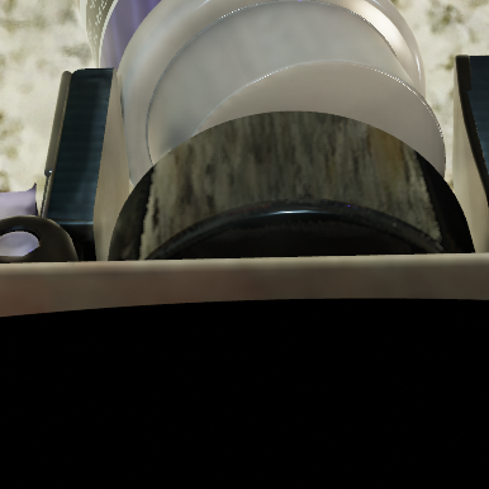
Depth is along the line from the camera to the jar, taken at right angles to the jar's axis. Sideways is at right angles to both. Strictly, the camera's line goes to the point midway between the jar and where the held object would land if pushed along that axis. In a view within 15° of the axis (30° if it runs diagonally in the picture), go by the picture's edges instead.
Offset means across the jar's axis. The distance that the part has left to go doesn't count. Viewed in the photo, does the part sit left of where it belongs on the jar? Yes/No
Yes

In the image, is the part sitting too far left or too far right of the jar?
Left

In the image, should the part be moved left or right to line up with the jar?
Right

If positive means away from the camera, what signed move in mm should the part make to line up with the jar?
+4.2 mm

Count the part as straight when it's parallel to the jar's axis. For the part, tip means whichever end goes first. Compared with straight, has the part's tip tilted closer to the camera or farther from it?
Farther from the camera.

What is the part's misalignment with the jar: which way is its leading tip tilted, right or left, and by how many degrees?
Right, 11 degrees
